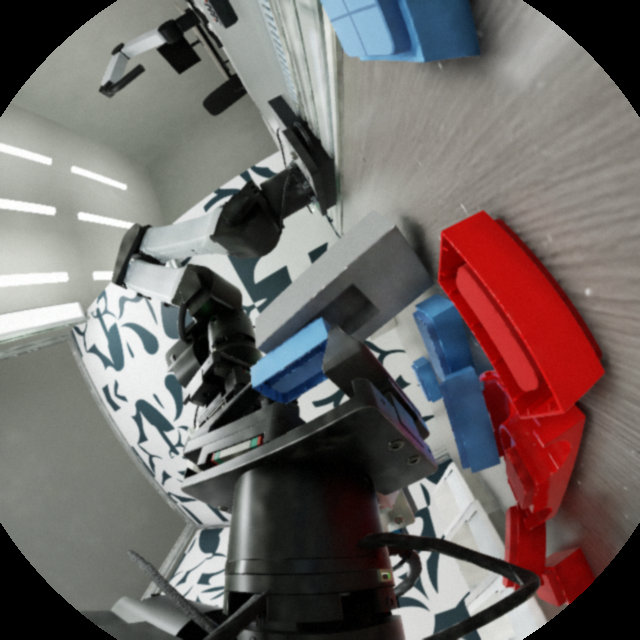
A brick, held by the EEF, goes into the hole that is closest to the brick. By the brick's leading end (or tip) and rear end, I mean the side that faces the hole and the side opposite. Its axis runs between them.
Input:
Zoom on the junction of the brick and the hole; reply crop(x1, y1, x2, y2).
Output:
crop(150, 160, 430, 440)
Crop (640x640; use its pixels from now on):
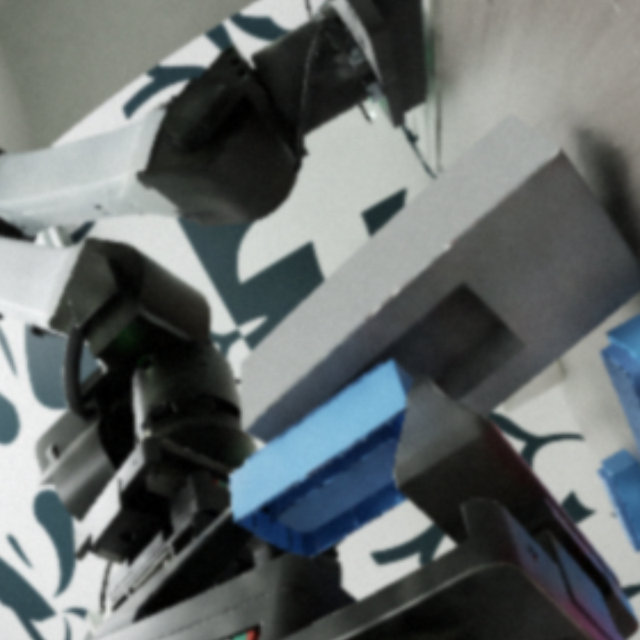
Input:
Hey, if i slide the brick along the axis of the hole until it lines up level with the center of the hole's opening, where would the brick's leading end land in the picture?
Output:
(336, 432)
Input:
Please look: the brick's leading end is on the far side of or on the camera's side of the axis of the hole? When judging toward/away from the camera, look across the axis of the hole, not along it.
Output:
Far side
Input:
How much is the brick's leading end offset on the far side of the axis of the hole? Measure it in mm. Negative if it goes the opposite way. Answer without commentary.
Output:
10.8
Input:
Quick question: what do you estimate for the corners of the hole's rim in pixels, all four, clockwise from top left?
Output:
(298, 424), (462, 281), (527, 345), (372, 468)
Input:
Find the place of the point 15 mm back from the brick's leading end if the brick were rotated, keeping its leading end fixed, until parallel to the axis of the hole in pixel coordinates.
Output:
(343, 469)
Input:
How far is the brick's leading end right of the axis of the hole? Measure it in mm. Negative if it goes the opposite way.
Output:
-26.7
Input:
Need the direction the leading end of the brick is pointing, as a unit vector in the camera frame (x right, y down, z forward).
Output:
[-0.21, -0.61, 0.76]
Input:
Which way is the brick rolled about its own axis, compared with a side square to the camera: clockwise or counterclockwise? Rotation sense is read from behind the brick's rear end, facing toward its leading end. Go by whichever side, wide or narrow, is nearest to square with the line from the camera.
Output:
Counterclockwise
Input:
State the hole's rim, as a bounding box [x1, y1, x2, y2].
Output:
[298, 281, 527, 468]
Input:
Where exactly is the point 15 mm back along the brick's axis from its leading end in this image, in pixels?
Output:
(344, 469)
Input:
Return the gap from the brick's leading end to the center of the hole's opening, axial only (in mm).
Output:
0.7
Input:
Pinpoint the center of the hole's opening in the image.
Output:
(413, 385)
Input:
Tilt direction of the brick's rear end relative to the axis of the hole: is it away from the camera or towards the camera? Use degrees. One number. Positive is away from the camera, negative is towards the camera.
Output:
1
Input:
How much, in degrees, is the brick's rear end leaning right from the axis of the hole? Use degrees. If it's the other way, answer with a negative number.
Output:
1
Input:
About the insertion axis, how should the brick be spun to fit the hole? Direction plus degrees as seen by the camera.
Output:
CCW 6°
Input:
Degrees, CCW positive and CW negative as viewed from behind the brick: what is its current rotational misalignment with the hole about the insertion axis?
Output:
-6°
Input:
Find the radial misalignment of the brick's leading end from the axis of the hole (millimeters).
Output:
28.8
